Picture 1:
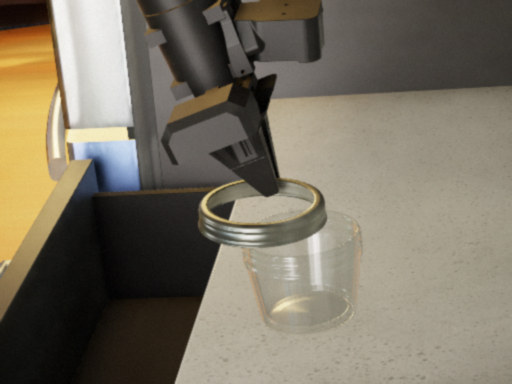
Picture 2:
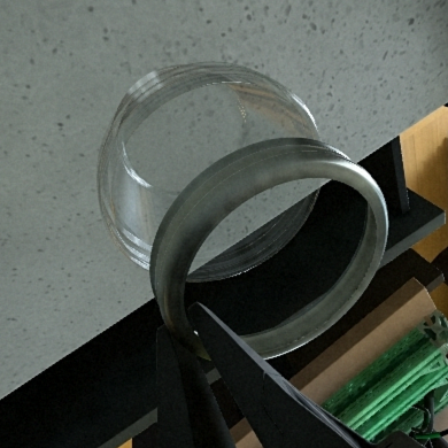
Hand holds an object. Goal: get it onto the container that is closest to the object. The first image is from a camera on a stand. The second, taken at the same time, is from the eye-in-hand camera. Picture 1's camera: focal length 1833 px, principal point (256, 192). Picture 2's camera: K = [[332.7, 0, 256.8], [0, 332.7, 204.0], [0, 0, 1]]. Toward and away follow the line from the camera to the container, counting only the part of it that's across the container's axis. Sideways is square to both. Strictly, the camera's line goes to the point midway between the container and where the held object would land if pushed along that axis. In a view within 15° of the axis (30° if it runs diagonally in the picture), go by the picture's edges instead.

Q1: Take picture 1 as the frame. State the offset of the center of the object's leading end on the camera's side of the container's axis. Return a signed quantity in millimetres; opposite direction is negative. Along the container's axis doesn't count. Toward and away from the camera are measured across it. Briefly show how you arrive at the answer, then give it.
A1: Picture 1: leading end at (262, 221), container at (300, 232)
Picture 2: leading end at (271, 251), container at (227, 195)
Let g be the gap along the axis, d the offset away from picture 1's camera, and s the offset to the right in picture 1
s ≈ -25.4 mm
In picture 1 it looks 10.3 mm out along the axis: 0.92 g + 0.4 d = 10.3
In picture 2 it looks 1.3 mm across the axis (right is positive): -0.99 d - 0.11 s = 1.3
Solving: g = 10.5 mm, d = 1.5 mm
Final answer: -1.5
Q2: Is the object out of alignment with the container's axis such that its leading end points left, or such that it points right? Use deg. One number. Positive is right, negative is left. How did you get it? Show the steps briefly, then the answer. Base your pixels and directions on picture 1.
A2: Leading end at (262, 221)
10 mm back along its center line: (261, 207)
If it were straight, that would be at (261, 207)
The difference has a component of 0.5 px right
At about 1.45 px/mm, that's 0.5 / 1.45 = 0.3 mm
Its tail end leans asin(0.3 / 10) = 2° that way, so its leading end points left
Final answer: -2
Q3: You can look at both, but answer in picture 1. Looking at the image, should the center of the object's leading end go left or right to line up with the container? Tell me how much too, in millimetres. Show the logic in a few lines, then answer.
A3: Leading end at (262, 221), container at (300, 232)
Gap along the axis ≈ 10.8 mm
Pushed straight on, it lands at (264, 235)
Its miss has a component of 36.6 px left
Scale that way ≈ 1.44 px/mm
Offset = 36.6 / 1.44 = 25.4 mm
Final answer: right, 25.4 mm
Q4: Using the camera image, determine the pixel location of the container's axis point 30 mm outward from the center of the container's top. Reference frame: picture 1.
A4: (296, 192)
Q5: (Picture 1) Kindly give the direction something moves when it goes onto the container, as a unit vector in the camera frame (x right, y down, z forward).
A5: [0.10, 0.92, 0.38]
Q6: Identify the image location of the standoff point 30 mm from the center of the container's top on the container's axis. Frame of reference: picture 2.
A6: (262, 244)
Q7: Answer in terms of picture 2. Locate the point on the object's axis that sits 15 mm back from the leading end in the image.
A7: (290, 275)
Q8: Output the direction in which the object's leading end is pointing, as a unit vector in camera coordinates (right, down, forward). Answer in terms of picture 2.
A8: [-0.40, -0.46, 0.79]
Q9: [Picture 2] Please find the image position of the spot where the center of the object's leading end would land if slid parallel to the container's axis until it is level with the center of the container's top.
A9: (259, 235)
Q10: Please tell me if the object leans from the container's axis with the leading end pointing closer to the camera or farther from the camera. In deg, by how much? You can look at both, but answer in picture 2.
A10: farther, 2 degrees
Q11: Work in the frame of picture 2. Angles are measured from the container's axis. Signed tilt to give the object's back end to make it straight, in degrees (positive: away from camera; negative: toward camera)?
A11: +2°
